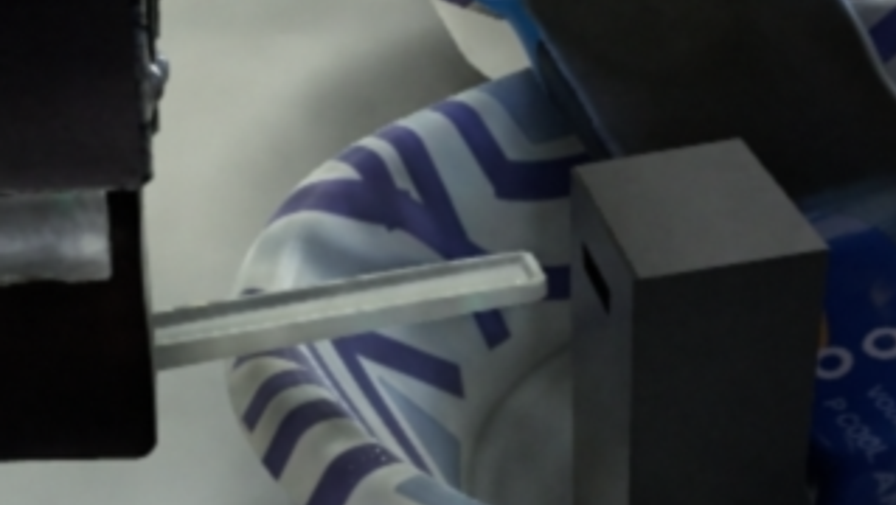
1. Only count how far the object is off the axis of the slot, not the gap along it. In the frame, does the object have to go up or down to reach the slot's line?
It has to go down in the frame.

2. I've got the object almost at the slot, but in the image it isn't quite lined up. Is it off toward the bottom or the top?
top

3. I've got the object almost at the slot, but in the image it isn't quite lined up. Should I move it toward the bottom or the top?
bottom
